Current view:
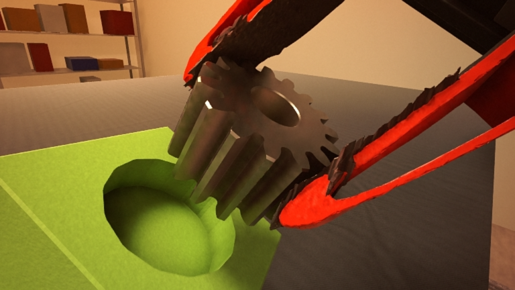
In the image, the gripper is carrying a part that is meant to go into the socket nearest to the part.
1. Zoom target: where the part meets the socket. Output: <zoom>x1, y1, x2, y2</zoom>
<zoom>90, 10, 370, 290</zoom>
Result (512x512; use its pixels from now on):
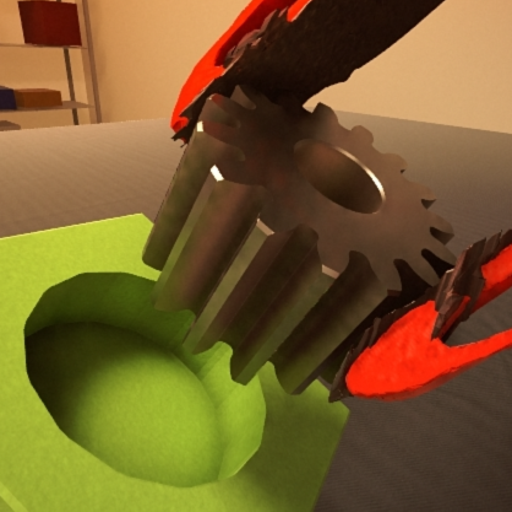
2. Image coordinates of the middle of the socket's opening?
(161, 362)
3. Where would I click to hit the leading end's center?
(264, 282)
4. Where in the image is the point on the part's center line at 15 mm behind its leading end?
(305, 224)
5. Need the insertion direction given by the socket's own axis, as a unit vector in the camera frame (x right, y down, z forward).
[-0.62, 0.72, 0.32]
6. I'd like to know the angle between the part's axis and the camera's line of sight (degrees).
48
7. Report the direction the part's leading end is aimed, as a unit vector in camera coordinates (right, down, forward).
[-0.48, 0.65, 0.59]
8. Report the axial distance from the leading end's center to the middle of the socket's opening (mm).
23.9
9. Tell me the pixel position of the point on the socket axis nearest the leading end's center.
(235, 271)
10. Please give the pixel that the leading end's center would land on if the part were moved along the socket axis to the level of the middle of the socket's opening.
(191, 369)
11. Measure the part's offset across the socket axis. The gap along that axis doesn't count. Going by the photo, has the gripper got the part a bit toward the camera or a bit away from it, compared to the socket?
A bit away from the camera, 3.6 mm.
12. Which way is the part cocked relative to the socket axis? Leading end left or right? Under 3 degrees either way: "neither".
right
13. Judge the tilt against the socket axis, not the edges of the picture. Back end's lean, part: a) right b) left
b
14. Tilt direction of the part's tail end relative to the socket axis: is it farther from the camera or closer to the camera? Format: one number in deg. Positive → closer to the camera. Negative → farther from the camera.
17
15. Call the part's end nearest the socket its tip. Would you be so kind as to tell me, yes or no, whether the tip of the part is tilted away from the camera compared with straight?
Yes
